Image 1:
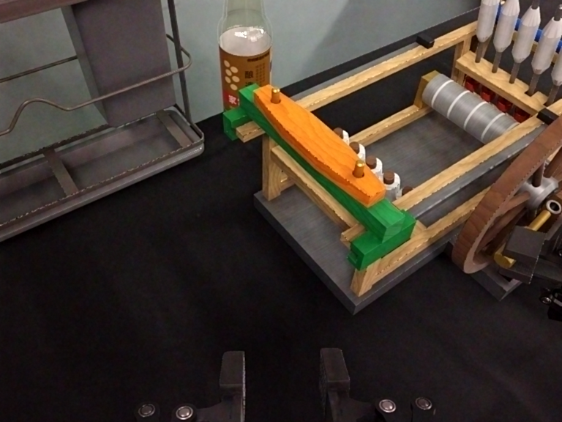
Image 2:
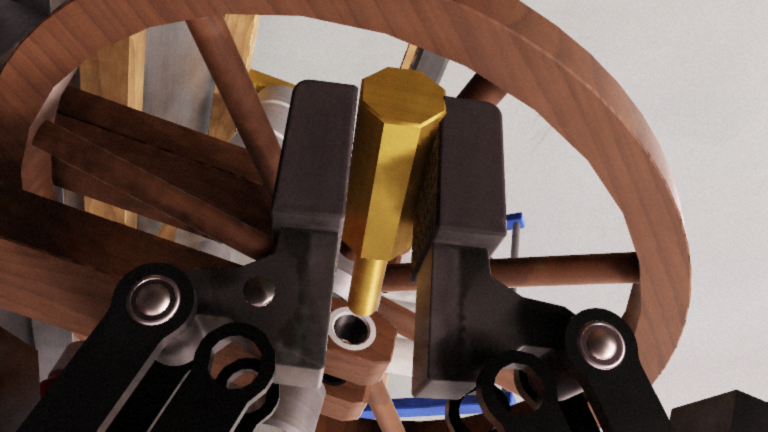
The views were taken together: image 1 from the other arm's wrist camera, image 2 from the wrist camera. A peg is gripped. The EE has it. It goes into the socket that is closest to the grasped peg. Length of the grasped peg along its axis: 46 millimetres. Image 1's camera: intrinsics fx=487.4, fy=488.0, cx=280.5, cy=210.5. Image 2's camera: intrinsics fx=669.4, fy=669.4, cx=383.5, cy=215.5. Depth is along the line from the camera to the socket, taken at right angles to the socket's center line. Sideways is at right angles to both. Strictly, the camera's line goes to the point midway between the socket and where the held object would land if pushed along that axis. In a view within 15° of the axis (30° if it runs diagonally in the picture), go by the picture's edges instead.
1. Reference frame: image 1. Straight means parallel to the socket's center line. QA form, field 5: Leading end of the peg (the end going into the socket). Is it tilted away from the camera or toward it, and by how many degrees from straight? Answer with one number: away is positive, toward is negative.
-5.1°

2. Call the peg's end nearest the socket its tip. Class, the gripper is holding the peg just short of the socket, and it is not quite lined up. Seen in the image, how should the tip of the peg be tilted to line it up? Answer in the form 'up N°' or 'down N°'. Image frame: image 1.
down 7.1°

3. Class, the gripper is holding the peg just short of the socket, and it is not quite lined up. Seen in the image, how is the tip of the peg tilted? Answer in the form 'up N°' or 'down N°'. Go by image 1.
up 7.1°

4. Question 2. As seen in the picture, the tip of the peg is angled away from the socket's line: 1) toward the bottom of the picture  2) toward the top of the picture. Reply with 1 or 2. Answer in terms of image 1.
2
